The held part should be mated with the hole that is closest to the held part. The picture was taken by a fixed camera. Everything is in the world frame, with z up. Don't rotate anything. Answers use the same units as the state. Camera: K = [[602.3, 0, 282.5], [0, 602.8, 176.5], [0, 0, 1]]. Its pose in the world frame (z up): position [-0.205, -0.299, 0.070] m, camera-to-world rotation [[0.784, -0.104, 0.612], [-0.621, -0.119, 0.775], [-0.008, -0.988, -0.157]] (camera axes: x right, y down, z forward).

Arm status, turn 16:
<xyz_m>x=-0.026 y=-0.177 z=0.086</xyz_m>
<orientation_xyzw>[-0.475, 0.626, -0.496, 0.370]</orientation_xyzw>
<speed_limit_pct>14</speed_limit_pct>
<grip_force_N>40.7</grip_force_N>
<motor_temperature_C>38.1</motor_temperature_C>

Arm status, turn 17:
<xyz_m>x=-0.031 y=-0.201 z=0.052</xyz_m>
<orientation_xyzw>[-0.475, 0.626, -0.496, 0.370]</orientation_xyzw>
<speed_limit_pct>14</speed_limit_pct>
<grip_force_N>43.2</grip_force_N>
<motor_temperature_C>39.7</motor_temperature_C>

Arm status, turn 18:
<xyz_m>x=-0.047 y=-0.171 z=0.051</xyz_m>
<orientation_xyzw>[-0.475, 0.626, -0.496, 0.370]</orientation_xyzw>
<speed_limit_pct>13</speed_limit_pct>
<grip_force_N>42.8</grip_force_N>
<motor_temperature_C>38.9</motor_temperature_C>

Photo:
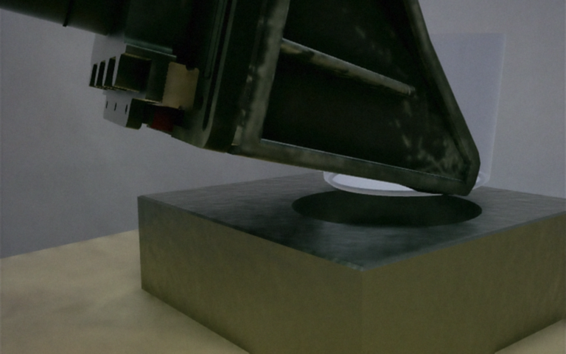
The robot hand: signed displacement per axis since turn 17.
x=-0.016 y=0.030 z=-0.001
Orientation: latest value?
[-0.475, 0.626, -0.496, 0.370]
